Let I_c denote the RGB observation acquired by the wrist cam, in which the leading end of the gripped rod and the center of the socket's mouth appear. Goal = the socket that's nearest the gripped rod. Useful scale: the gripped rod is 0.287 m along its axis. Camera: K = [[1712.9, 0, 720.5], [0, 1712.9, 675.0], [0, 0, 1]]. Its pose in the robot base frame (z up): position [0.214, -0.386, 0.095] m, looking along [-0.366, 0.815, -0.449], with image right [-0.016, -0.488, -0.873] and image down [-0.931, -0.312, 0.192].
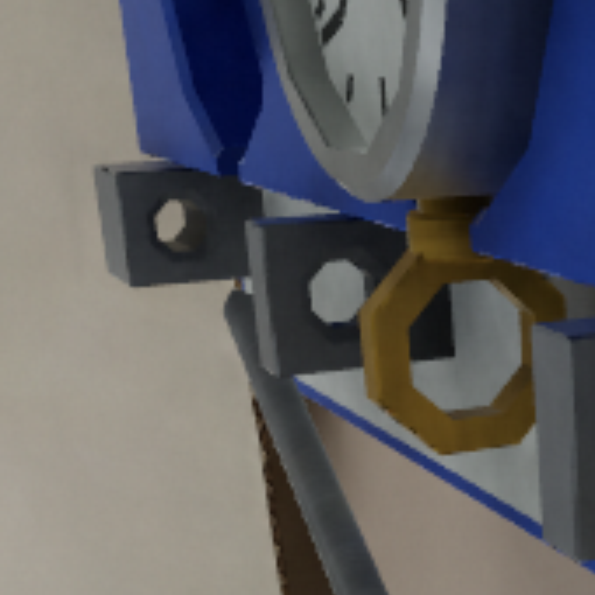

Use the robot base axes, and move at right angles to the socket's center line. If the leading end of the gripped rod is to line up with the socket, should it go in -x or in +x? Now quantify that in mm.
+x, 8 mm
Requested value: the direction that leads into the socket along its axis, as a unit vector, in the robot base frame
[0.00, 1.00, 0.00]
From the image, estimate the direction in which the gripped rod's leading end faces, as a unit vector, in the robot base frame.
[0.29, 0.95, -0.10]
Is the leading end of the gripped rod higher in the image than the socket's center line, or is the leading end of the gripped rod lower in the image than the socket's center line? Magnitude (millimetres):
Lower, 8 mm
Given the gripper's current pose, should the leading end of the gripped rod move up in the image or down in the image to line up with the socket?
Up
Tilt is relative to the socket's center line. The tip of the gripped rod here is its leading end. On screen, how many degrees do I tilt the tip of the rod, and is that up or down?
17°, down
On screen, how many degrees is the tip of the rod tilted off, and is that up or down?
17°, up
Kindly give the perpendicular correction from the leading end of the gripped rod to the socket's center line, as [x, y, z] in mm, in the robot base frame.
[7.7, 0.0, 3.0]
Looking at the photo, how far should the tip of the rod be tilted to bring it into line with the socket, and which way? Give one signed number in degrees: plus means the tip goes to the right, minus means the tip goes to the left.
-5°
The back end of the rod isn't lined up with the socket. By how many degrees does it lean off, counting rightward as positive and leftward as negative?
-5°
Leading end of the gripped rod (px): (236, 294)
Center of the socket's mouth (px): (183, 226)
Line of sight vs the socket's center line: 14 deg
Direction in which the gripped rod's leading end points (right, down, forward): [-0.38, -0.59, 0.71]
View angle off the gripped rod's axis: 26 deg
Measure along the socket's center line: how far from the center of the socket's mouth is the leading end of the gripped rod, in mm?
Unclear from nearly end-on: about 0 to 23 mm. A side view would help.
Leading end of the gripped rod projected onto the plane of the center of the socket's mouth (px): (213, 282)
